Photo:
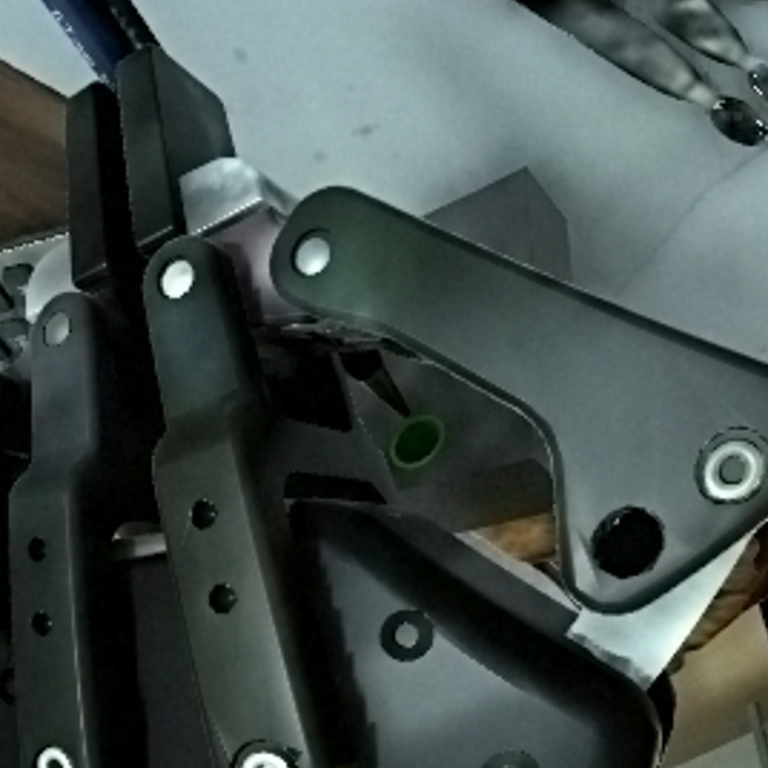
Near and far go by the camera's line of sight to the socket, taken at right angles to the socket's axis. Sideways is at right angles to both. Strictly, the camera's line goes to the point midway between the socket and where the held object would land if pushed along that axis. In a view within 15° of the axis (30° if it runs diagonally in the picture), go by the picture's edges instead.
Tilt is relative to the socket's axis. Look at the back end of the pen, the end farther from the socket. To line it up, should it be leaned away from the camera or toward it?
Toward it
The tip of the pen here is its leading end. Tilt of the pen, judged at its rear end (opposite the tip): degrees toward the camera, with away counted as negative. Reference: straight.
-3°
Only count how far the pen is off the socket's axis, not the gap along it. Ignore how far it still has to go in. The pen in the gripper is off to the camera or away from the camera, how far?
Away from the camera, 7.5 mm.
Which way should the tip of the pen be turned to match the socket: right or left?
Right
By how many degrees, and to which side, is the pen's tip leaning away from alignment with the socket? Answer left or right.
6 degrees, left
